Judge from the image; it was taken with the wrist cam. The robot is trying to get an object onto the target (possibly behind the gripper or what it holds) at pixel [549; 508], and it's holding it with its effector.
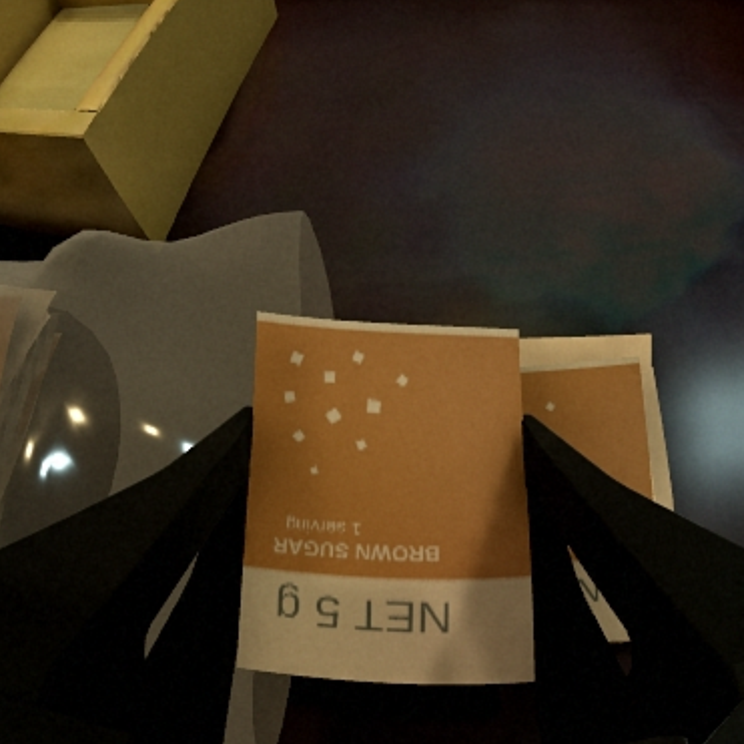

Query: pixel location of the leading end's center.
[405, 501]

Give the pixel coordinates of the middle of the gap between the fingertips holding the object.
[387, 437]

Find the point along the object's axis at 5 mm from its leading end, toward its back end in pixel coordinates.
[405, 499]

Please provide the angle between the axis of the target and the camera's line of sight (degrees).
12°

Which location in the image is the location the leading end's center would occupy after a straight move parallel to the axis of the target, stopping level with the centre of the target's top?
[412, 517]

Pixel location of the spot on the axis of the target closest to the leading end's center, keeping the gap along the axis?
[568, 491]

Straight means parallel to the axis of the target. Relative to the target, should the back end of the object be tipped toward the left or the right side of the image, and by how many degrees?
Toward the left side, 5 degrees
